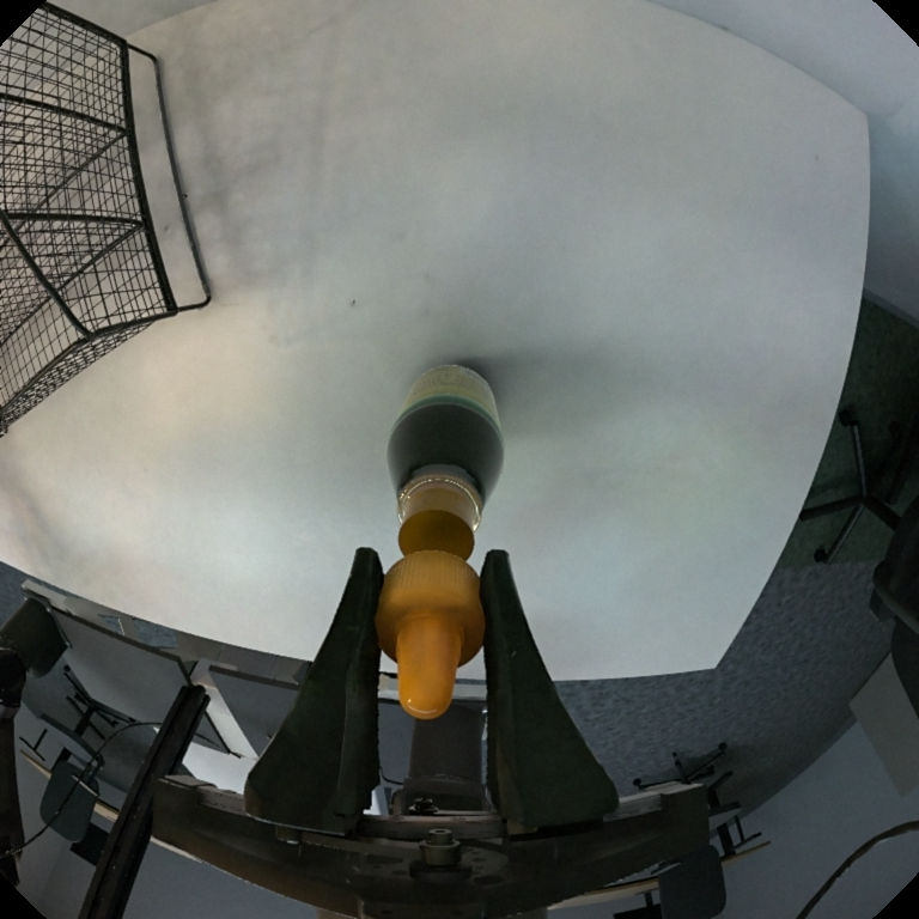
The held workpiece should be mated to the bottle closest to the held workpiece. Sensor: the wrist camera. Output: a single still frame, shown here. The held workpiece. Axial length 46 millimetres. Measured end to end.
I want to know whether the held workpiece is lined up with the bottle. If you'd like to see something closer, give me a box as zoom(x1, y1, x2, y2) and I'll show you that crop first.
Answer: zoom(230, 420, 590, 780)
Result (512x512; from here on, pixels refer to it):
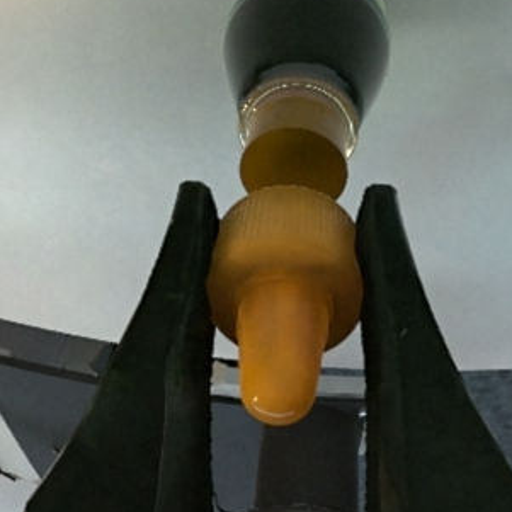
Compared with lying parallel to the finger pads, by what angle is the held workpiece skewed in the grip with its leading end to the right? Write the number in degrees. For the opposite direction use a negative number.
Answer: 1
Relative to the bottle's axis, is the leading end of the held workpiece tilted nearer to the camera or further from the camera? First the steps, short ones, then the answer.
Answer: Leading end at [288, 248]
30 mm back along its center line: [281, 343]
If it were straight, that would be at [277, 361]
The difference has a component of 16.9 px nearer to the camera
At about 3.41 px/mm, that's 16.9 / 3.41 = 5.0 mm
Its rear end leans asin(5.0 / 30) = 10° that way, so its leading end points further from the camera
So: Further
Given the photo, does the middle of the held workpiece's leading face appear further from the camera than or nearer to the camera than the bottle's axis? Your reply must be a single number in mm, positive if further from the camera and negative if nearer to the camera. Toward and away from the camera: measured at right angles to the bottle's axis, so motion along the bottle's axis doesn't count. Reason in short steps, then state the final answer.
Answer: Leading end at [288, 248], bottle at [293, 174]
Gap along the axis ≈ 18.7 mm
Pushed straight on, it lands at [293, 195]
Its miss has a component of 20.9 px further from the camera
Scale that way ≈ 3.42 px/mm
Offset = 20.9 / 3.42 = 6.1 mm
So: 6.1
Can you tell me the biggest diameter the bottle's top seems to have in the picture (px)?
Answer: 110
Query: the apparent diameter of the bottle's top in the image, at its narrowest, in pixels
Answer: 89
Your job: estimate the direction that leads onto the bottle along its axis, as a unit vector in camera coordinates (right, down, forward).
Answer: [0.01, -0.41, 0.91]
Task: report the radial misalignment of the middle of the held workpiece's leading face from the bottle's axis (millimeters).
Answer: 6.1
